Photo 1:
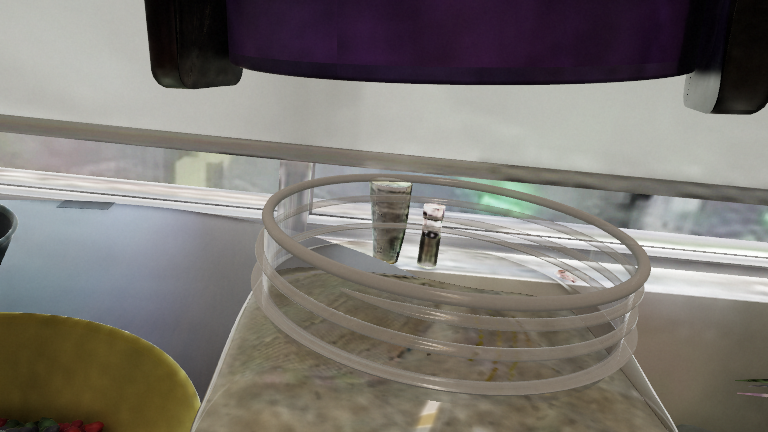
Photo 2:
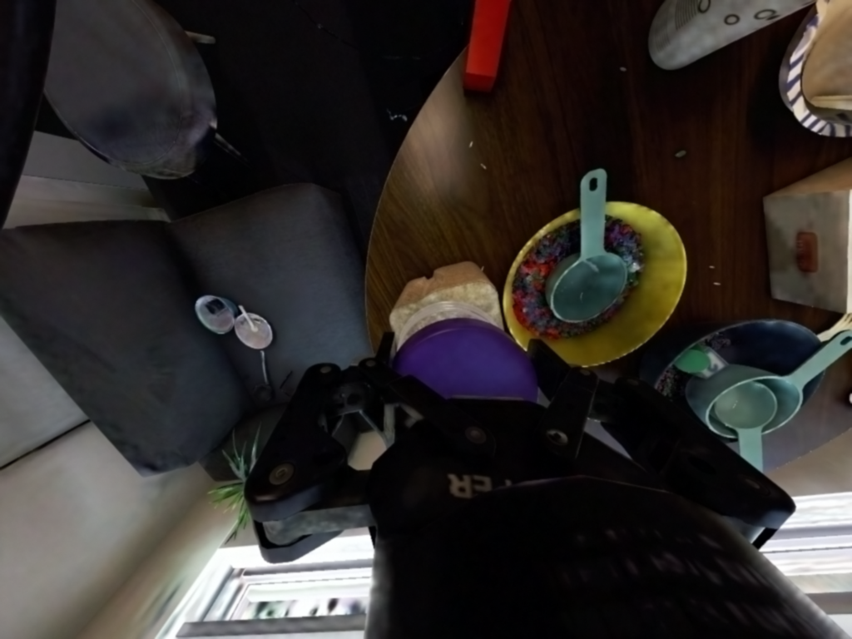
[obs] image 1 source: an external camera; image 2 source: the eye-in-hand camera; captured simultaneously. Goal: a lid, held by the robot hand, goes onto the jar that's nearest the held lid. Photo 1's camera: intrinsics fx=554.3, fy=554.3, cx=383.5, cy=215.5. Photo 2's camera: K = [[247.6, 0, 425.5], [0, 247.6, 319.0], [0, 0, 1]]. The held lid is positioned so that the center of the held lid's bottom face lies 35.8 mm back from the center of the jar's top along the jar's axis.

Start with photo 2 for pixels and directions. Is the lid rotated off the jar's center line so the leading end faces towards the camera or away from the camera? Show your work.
Leading end at [458, 387]
10 mm back along its center line: [461, 396]
If it were straight, that would be at [459, 397]
The difference has a component of 1.0 px towards the camera
At about 1.32 px/mm, that's 1.0 / 1.32 = 0.8 mm
Its back end leans asin(0.8 / 10) = 5° that way, so its leading end points away from the camera
=> Away
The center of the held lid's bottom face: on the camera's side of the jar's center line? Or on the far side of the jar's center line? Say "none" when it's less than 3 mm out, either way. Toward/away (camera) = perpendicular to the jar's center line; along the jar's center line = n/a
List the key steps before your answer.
Photo 2: leading end at [458, 387], jar at [451, 361]
Photo 1: leading end at [453, 58], jar at [449, 216]
Let g be the gap along the axis, d the offset away from photo 2's camera, and s the offset to the right in photo 2
s ≈ 3.8 mm
In photo 2 it looks 17.2 mm out along the axis: 0.51 g + 0.86 d - 0.02 s = 17.2
In photo 1 it looks 34.1 mm out along the axis: 0.96 g + 0.27 d - 0.01 s = 34.1
Solving: g = 35.9 mm, d = -1.2 mm
=> none
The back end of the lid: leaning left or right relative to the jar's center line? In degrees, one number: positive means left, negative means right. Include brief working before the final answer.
Leading end at [458, 387]
10 mm back along its center line: [461, 396]
If it were straight, that would be at [459, 397]
The difference has a component of 1.5 px right
At about 1.62 px/mm, that's 1.5 / 1.62 = 0.9 mm
Its back end leans asin(0.9 / 10) = 5° that way, so its leading end points left
=> -5
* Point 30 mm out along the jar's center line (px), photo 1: [467, 87]
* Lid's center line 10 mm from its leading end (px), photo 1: [456, 8]
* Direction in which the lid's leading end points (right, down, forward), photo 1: [0.00, 0.94, 0.35]
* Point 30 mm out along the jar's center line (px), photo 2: [452, 384]
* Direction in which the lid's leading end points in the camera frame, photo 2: [-0.02, -0.28, 0.96]
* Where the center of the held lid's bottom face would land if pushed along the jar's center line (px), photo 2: [455, 359]
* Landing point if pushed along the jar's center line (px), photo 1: [433, 216]
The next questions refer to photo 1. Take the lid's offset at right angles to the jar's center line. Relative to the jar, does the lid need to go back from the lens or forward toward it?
Back from the lens, 1.3 mm.
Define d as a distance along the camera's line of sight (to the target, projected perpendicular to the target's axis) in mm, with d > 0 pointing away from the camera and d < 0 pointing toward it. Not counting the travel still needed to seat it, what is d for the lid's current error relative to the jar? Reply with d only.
-1.3
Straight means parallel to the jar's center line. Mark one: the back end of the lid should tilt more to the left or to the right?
right
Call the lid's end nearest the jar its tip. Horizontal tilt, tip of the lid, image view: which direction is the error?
Right
